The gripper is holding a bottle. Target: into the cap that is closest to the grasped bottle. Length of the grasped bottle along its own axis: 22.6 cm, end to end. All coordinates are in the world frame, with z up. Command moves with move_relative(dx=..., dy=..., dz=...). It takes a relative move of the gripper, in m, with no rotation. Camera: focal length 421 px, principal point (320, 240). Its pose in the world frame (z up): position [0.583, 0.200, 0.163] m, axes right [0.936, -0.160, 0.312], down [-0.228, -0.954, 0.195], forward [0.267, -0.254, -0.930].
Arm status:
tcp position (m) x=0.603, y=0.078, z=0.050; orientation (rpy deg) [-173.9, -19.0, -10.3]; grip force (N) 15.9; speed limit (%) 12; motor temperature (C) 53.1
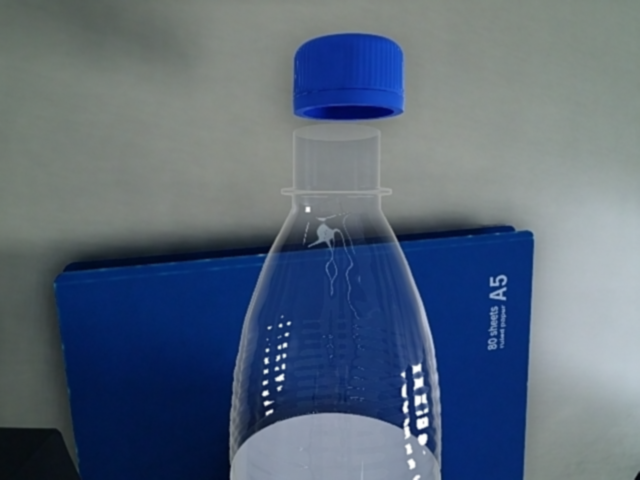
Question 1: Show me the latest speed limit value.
12%

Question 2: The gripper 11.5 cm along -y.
move_relative(dx=0.000, dy=-0.115, dz=0.000)
